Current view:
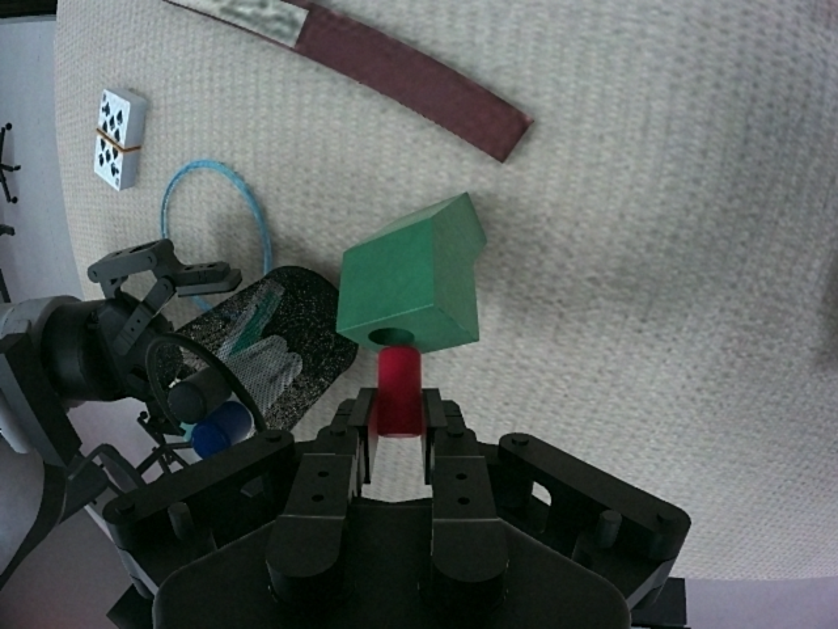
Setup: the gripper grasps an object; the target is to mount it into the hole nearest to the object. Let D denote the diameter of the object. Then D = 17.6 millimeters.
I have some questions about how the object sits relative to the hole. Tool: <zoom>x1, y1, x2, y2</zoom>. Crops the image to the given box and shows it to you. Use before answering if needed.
<zoom>310, 300, 470, 460</zoom>
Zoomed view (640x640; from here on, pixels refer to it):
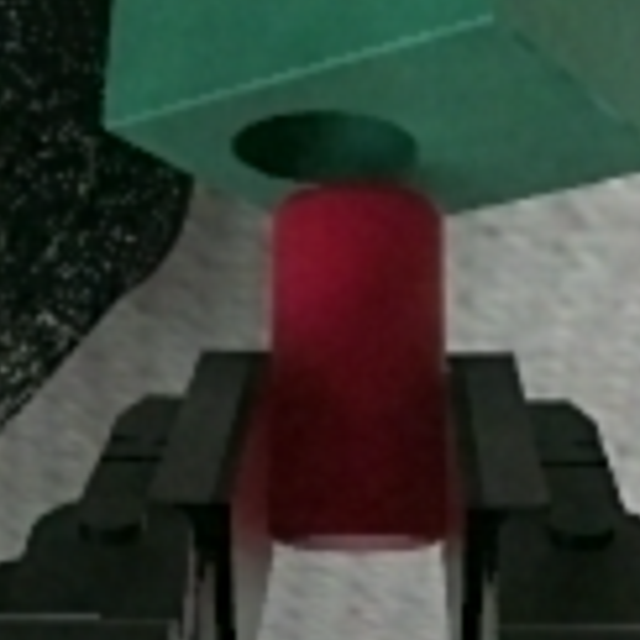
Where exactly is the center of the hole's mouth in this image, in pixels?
x=324, y=149
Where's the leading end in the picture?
x=358, y=206
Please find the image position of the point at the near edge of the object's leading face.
x=359, y=176
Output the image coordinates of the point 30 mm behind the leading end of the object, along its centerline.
x=358, y=496
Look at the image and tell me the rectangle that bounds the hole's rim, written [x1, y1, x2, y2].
[231, 111, 418, 183]
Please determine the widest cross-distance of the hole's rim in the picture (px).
187 px
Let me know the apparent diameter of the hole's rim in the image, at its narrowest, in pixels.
72 px
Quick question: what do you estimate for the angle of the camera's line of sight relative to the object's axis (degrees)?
70°
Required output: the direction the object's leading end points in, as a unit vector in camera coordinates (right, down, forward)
[-0.02, -0.91, 0.42]
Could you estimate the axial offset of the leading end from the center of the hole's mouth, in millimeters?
3 mm
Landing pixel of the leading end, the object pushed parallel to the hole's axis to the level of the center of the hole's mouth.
x=358, y=179
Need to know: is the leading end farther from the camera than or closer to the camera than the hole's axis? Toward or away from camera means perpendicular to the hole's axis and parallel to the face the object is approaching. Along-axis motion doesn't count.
farther
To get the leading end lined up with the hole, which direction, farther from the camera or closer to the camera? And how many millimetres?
closer, 8 mm
